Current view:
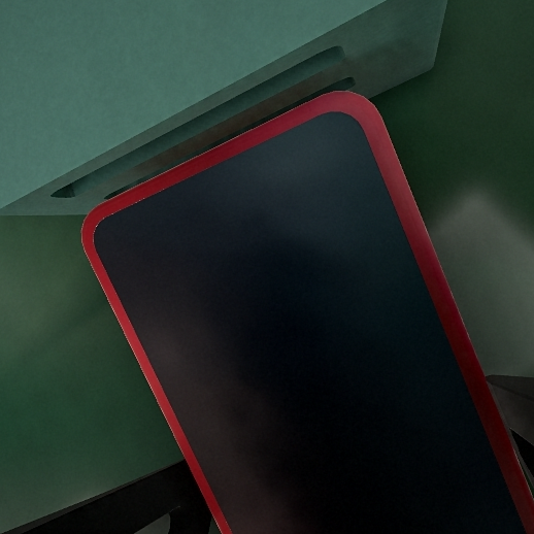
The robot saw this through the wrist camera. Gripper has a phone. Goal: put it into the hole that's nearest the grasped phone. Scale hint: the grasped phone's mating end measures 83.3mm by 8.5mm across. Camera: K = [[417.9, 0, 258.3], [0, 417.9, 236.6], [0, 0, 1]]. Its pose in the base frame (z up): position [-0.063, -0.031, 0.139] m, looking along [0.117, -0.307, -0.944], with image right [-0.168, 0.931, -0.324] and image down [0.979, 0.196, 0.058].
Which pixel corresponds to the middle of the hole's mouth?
(182, 133)
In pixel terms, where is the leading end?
(203, 154)
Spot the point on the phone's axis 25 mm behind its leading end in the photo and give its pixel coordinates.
(243, 245)
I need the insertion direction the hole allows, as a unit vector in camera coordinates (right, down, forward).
[-0.34, -0.94, 0.06]
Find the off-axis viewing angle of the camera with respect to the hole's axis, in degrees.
70
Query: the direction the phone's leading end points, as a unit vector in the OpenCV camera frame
[-0.40, -0.91, -0.09]
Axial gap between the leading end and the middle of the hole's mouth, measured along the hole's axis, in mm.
6.7 mm
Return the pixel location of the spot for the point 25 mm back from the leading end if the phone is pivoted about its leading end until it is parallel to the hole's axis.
(237, 248)
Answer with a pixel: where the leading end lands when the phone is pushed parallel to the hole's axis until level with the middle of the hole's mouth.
(193, 129)
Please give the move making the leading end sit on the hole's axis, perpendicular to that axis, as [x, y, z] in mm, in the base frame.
[1.5, -2.5, 0.9]
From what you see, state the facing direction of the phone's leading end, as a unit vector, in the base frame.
[-0.84, -0.52, 0.17]
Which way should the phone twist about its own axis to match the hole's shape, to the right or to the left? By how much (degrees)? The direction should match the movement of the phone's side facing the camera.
3 deg left
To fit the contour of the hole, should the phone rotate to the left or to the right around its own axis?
Left
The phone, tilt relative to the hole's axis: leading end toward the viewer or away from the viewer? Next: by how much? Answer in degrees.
9 deg toward
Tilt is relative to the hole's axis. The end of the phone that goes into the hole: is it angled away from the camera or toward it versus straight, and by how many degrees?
Toward the camera, 9°
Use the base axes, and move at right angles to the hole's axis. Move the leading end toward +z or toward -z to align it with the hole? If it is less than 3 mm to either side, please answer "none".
none
